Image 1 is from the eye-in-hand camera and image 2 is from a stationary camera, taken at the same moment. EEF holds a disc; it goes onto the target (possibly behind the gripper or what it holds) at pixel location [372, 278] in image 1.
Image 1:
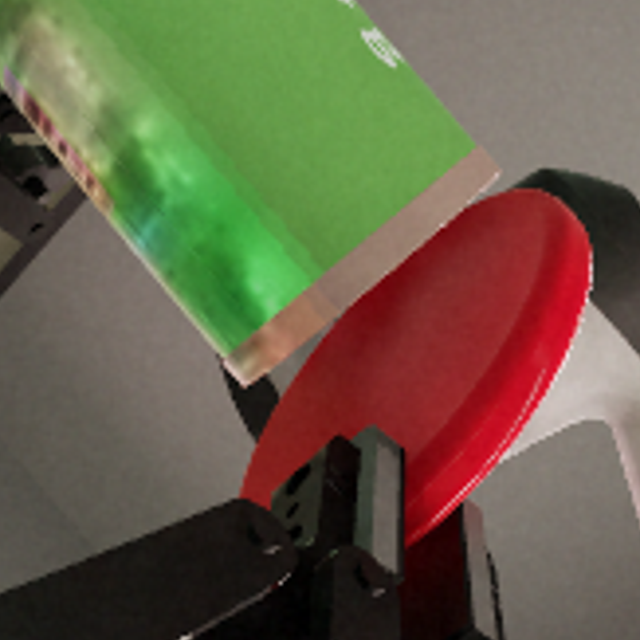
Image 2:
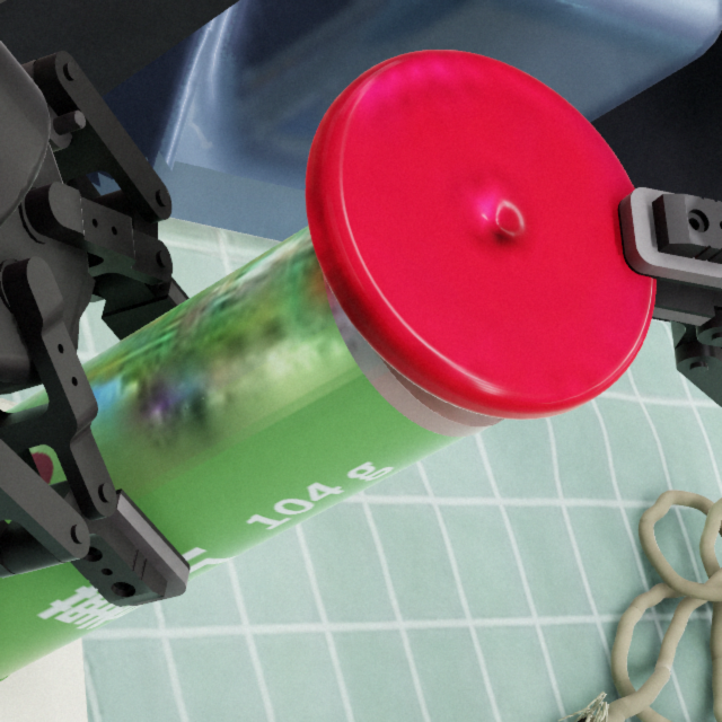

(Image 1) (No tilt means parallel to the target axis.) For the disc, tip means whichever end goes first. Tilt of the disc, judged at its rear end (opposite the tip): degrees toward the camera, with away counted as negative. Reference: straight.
-14°
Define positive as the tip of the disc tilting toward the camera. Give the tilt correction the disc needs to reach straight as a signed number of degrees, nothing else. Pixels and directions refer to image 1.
-14
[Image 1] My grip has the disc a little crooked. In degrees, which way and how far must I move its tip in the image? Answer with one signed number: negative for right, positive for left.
-9°
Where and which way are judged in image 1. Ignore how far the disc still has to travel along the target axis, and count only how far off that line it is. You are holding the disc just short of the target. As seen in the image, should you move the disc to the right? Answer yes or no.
Yes
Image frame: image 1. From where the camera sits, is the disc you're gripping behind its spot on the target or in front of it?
Behind
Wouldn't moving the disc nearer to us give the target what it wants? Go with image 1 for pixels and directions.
Yes
